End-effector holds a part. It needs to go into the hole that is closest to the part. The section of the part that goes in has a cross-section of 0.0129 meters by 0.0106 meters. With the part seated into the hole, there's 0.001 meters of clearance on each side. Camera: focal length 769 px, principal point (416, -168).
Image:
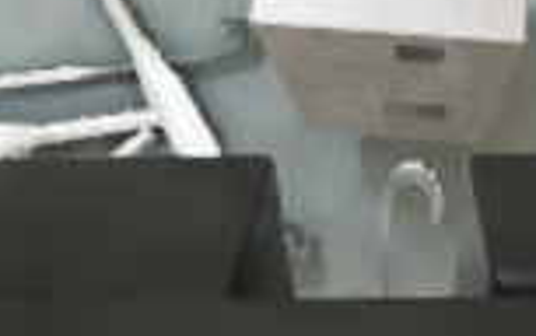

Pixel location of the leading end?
(412, 167)
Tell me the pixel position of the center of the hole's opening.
(416, 110)
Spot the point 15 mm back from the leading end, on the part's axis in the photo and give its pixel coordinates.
(412, 245)
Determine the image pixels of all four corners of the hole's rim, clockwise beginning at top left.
(382, 100), (451, 106), (448, 119), (383, 114)
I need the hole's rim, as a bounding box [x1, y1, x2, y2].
[382, 100, 451, 119]
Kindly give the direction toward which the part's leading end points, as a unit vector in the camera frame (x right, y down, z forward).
[-0.01, -0.73, 0.68]
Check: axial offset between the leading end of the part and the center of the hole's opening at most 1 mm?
No
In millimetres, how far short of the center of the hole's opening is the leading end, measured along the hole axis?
12.7 mm
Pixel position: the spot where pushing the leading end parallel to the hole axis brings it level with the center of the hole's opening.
(416, 105)
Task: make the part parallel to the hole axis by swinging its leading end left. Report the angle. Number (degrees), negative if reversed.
-5
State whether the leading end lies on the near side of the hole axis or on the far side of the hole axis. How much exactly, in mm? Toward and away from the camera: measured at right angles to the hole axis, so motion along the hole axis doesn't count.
Can't tell exactly from this view: somewhere between 12.0 mm to the near side and 2.0 mm to the far side. A closer look or another angle would help.
